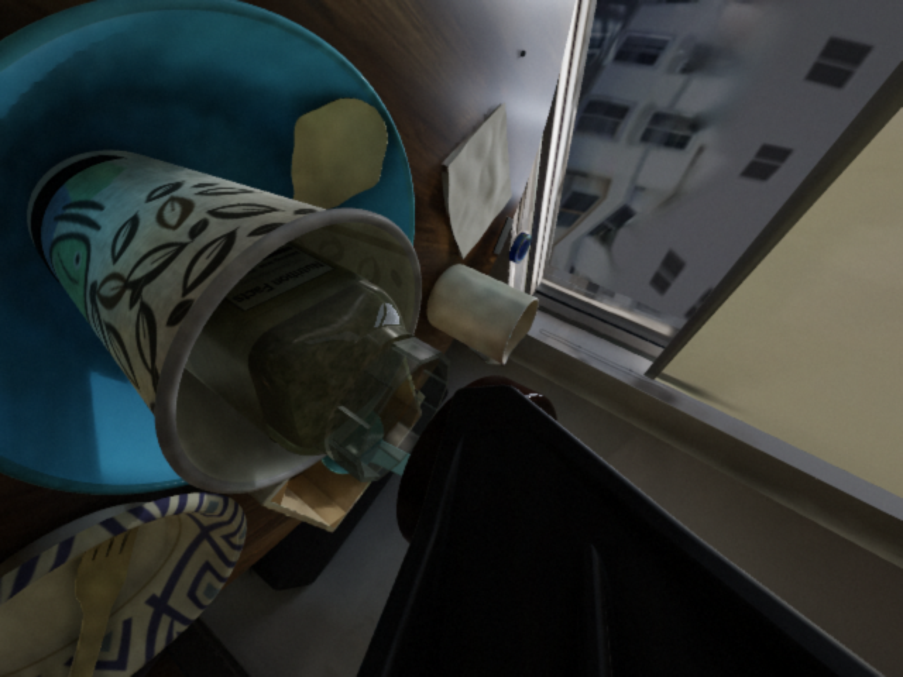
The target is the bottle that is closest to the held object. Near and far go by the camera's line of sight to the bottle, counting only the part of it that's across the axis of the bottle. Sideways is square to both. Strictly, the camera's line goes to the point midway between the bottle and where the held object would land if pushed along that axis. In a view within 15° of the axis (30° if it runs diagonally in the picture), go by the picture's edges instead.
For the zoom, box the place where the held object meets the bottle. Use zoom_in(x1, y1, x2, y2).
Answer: zoom_in(260, 250, 570, 560)
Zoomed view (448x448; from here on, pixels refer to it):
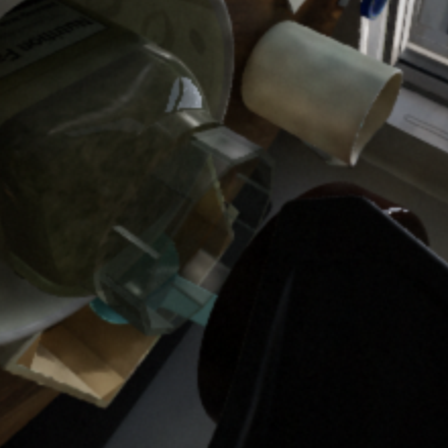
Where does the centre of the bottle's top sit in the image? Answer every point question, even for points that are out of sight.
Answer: (216, 242)
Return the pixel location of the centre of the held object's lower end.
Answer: (301, 304)
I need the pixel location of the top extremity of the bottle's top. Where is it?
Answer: (273, 156)
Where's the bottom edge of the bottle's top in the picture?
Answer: (153, 337)
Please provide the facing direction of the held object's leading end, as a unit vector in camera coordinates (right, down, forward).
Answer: [-0.71, -0.29, 0.64]
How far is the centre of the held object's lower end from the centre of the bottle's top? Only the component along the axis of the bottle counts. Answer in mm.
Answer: 19.1 mm
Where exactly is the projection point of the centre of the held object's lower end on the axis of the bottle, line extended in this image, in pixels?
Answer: (303, 301)
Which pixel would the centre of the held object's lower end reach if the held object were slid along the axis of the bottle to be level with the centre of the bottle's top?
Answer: (214, 245)
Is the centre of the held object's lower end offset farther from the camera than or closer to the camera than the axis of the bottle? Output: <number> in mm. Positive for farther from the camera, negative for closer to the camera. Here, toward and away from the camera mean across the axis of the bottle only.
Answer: -0.4
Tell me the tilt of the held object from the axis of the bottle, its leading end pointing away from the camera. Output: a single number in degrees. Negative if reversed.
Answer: +20
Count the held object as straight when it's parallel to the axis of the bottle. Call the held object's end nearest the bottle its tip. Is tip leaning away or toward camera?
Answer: away
